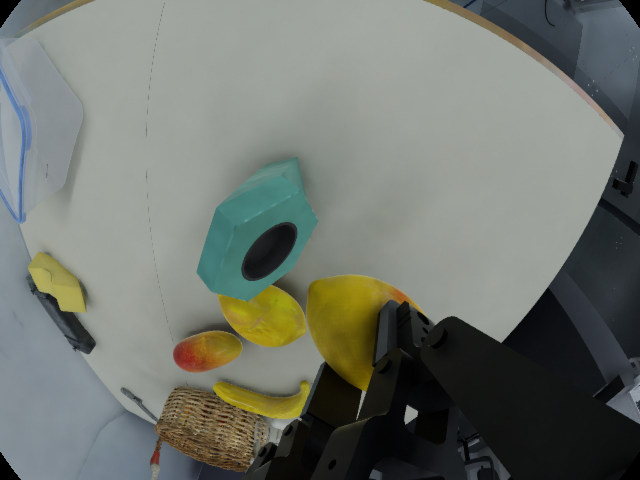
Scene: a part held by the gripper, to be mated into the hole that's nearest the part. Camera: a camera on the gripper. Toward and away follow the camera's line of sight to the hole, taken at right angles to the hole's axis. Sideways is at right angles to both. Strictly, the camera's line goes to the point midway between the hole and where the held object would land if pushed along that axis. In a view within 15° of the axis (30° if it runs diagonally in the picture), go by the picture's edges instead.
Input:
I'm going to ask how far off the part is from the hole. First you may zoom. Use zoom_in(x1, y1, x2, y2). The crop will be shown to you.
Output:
zoom_in(200, 160, 400, 360)
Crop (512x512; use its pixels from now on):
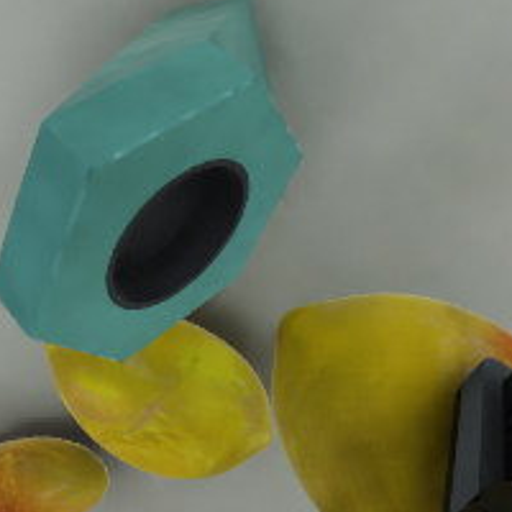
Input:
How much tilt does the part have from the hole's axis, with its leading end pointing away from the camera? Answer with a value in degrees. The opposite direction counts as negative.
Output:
-8.0
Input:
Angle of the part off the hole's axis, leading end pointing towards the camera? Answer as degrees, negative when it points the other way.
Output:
8.0
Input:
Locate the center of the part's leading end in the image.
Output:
(284, 315)
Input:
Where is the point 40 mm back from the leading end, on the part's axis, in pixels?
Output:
(442, 450)
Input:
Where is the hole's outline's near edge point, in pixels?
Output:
(147, 207)
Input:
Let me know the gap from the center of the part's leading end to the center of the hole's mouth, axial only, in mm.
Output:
28.3 mm
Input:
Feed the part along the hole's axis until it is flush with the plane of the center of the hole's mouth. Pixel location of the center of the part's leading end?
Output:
(188, 229)
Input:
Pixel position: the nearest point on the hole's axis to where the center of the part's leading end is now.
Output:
(276, 324)
